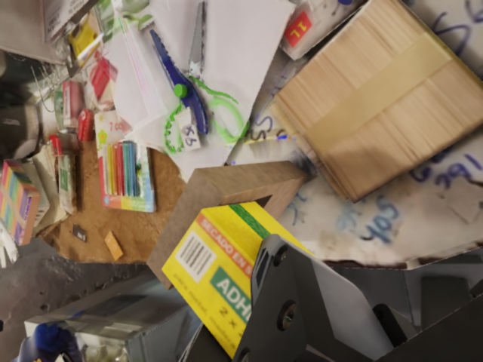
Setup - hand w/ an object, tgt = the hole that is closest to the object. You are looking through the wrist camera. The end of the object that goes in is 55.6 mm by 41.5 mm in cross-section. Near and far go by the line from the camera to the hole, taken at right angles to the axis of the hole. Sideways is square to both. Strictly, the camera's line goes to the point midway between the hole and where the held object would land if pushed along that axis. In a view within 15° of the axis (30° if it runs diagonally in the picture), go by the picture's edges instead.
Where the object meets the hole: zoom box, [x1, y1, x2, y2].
[10, 82, 290, 362]
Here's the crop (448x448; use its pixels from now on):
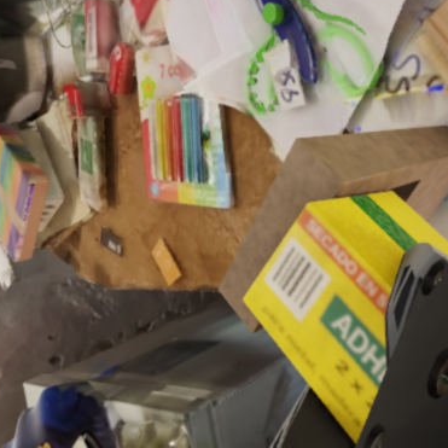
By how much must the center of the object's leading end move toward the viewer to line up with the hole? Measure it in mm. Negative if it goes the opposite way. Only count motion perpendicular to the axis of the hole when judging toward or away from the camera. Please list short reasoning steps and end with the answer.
Leading end at (324, 237), hole at (364, 228)
Gap along the axis ≈ 1.0 mm
Pushed straight in, it lands at (322, 235)
Its miss has a component of 24.9 px toward the viewer
Scale that way ≈ 0.79 px/mm
Offset = 24.9 / 0.79 = 31.5 mm
Answer: -31.5
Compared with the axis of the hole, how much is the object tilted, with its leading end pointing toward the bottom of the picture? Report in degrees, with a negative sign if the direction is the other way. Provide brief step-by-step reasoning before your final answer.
Leading end at (324, 237)
20 mm back along its center line: (362, 277)
If it were straight, that would be at (362, 277)
The difference has a component of 0.3 px toward the top of the picture
At about 3.01 px/mm, that's 0.3 / 3.01 = 0.1 mm
Its tail end leans asin(0.1 / 20) = 0° that way
Answer: 0
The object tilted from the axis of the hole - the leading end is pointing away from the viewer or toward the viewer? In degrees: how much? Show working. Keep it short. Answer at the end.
If it were straight, the object would be seen about 71° from end-on
It's seen about 70° from end-on
Its tail end leans 71 - 70 = 1° toward the viewer, so its leading end points away from the viewer
Answer: 1 deg away
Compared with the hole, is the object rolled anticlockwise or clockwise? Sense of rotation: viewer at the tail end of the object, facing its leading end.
clockwise
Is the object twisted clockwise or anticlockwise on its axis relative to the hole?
clockwise
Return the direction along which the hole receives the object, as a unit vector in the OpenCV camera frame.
[-0.70, -0.61, 0.37]
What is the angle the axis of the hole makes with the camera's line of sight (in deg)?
74
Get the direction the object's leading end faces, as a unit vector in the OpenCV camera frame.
[-0.70, -0.60, 0.38]
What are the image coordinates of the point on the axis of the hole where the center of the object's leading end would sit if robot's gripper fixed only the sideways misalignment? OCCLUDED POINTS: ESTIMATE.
(366, 229)
